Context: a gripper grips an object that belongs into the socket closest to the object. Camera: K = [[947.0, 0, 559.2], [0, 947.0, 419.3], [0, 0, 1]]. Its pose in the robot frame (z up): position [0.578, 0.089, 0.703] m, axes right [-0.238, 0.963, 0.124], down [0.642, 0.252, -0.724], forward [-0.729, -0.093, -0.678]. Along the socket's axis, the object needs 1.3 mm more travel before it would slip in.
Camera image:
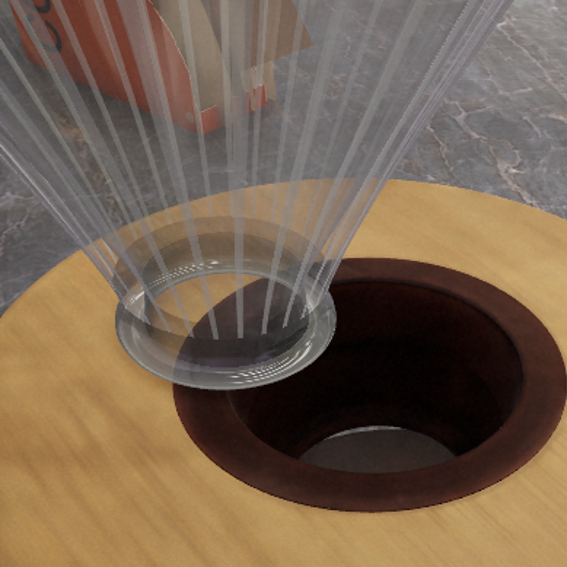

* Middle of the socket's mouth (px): (377, 365)
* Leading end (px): (229, 322)
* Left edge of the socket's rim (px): (223, 374)
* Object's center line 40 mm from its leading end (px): (207, 88)
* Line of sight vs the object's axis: 51.1°
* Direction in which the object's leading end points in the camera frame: [-0.16, 0.71, 0.68]
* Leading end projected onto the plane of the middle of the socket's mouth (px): (230, 329)
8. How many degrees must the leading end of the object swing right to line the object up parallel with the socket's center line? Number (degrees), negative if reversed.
+2.0
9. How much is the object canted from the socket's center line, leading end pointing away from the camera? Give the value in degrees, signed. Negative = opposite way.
+1.3
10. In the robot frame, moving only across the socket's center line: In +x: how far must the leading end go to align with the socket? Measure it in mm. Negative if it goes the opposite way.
-0.3
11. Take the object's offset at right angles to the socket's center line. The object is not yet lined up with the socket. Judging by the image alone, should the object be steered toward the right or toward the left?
Toward the right
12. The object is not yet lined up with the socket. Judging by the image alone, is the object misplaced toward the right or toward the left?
Toward the left
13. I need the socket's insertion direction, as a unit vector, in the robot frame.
[0.00, 0.00, -1.00]
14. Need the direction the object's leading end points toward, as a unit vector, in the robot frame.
[0.00, -0.04, -1.00]
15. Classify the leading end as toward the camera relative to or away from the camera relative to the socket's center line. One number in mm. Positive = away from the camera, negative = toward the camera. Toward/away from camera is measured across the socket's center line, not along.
+11.4
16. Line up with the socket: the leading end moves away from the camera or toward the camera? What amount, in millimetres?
Toward, 11.4 mm
